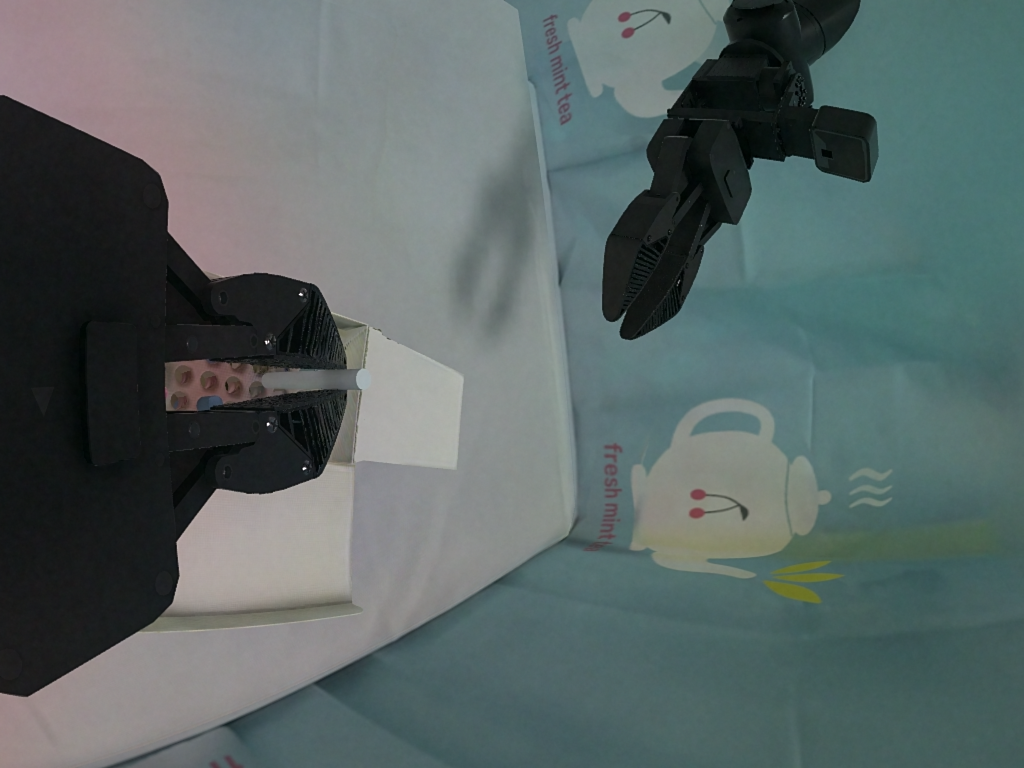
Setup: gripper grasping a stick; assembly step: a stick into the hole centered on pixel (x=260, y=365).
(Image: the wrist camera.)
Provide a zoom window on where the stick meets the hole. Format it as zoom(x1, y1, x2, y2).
zoom(220, 330, 320, 430)
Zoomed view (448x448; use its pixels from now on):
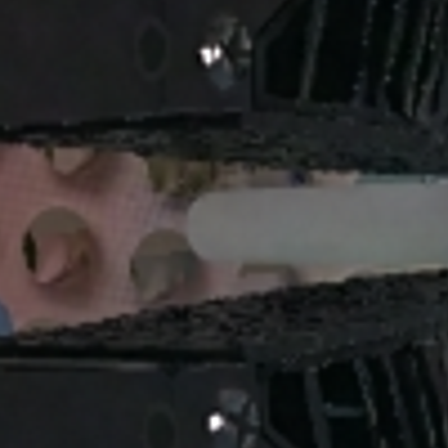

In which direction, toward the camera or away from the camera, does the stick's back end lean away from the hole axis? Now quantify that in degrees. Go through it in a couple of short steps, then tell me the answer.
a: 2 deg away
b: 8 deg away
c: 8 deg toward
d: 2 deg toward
Leading end at [212, 226]
30 mm back along its center line: [369, 224]
If it were straight, that would be at [330, 207]
The difference has a component of 37.6 px away from the camera
At about 8.49 px/mm, that's 37.6 / 8.49 = 4.4 mm
Its back end leans asin(4.4 / 30) = 8° that way, so its leading end points toward the camera
Answer: b

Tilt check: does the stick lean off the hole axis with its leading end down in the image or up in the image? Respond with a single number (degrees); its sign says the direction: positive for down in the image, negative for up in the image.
-5
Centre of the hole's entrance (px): [180, 160]
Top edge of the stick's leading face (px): [207, 191]
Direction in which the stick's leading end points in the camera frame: [-0.89, 0.00, 0.46]
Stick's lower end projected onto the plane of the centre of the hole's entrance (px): [188, 230]
